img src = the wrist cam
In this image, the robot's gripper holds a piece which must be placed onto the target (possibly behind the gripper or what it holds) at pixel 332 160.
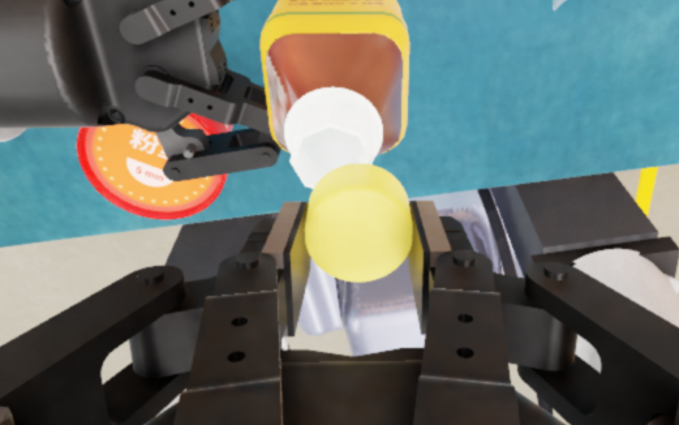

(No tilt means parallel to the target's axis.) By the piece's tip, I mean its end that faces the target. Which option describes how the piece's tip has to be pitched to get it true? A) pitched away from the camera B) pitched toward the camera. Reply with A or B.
B
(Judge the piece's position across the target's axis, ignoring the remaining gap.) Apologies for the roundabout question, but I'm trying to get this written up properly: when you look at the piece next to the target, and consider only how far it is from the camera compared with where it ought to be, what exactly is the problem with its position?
It's too far from the camera
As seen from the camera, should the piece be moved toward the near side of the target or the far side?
near
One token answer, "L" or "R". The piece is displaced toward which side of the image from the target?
R
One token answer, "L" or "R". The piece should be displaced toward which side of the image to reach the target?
L
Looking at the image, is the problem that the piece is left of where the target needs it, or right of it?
It's right of it.
